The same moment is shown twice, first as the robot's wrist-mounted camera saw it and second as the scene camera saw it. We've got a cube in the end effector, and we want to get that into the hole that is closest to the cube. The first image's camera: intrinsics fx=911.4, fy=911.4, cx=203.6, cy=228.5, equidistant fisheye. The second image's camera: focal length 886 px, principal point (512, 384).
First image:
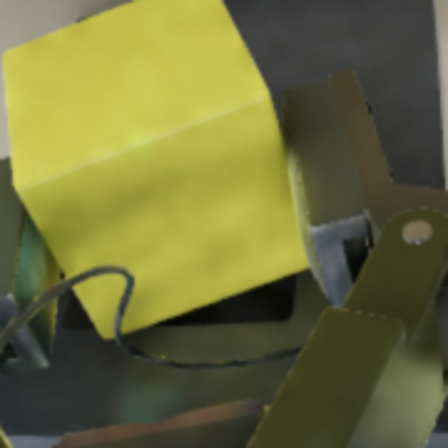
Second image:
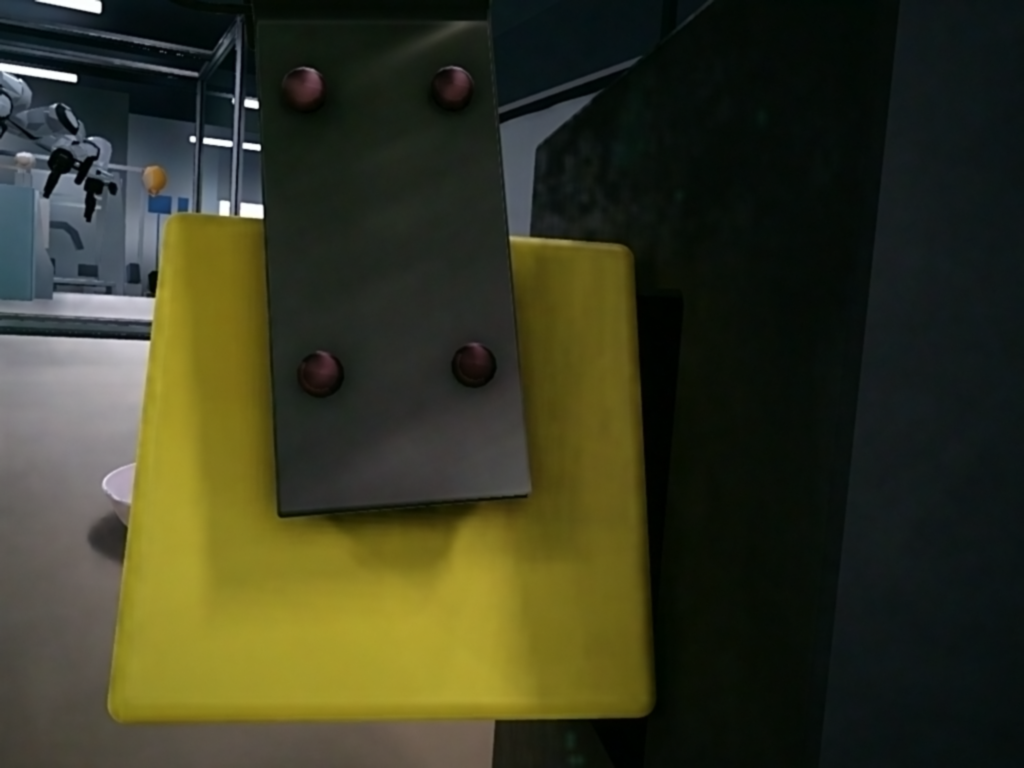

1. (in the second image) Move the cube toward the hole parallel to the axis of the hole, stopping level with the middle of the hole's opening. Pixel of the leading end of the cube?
(593, 499)
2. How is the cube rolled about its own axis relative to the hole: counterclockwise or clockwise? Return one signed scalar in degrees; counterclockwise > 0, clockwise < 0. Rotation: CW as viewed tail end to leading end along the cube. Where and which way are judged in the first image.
22.4
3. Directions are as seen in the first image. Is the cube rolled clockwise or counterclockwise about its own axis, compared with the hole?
Counterclockwise
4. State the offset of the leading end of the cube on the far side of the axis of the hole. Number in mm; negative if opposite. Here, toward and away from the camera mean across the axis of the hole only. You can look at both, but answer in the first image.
0
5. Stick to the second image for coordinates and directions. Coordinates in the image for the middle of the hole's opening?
(592, 497)
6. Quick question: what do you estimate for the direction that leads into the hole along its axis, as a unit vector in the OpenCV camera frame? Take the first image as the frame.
[0.27, 0.66, 0.70]
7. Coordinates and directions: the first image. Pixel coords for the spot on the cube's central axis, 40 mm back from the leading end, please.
(132, 102)
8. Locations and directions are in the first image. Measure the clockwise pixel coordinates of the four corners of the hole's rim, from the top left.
(109, 165), (310, 145), (291, 320), (60, 330)
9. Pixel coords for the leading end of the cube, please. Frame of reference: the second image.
(589, 499)
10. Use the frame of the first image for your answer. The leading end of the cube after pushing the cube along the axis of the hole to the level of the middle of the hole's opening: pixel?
(188, 233)
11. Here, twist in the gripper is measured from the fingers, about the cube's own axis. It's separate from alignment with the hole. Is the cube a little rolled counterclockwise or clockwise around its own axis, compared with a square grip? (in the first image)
Counterclockwise
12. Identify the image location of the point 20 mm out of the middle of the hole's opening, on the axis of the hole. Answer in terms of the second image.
(435, 492)
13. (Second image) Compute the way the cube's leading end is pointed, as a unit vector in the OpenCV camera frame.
[0.99, 0.05, 0.16]
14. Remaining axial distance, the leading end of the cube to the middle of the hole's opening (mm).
1 mm
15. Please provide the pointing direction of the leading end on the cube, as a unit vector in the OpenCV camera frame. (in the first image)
[0.27, 0.67, 0.70]
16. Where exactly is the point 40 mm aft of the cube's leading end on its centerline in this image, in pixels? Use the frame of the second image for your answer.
(264, 490)
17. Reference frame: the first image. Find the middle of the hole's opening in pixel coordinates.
(190, 234)
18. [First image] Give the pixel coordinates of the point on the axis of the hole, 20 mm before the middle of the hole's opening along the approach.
(164, 174)
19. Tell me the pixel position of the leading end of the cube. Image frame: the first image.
(187, 232)
